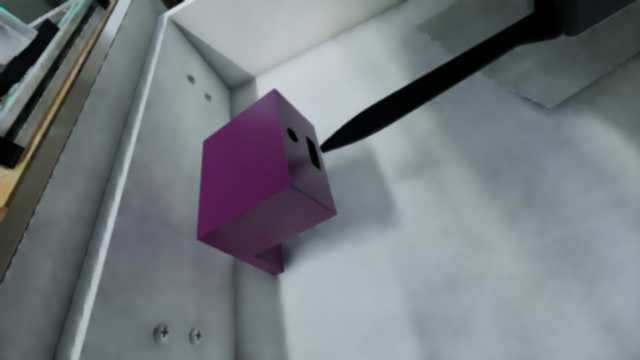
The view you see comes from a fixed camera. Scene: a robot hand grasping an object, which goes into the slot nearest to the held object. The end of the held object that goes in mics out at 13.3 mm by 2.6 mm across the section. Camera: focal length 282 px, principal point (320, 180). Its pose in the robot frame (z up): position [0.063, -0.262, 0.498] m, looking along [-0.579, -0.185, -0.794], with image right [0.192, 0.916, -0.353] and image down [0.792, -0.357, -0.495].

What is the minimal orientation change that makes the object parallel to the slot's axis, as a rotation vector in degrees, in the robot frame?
[-1, 0, 1]

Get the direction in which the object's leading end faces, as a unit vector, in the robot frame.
[-0.02, -0.97, -0.23]

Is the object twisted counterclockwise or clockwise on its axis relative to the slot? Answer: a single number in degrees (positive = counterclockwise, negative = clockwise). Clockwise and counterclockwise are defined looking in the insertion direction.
8

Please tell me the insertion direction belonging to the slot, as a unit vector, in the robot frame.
[0.00, -0.98, -0.22]

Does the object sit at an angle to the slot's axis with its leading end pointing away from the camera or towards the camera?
Away

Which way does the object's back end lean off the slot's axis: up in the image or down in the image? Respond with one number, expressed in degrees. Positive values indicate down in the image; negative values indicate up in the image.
0

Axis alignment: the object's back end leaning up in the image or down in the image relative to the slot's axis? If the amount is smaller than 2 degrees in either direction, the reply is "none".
none

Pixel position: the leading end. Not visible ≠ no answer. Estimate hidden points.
(321, 149)

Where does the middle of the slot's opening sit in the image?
(313, 153)

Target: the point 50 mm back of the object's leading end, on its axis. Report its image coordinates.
(416, 92)

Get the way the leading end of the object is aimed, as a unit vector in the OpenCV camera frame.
[-0.81, 0.45, 0.38]

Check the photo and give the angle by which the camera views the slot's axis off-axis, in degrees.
71 degrees

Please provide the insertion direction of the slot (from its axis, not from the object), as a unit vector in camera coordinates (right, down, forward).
[-0.82, 0.46, 0.35]

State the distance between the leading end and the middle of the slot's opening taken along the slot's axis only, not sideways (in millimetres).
4.3 mm

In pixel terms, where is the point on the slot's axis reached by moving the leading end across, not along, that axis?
(320, 148)

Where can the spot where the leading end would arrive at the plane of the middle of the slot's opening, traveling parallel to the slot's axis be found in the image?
(314, 154)

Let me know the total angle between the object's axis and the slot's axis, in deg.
2 degrees
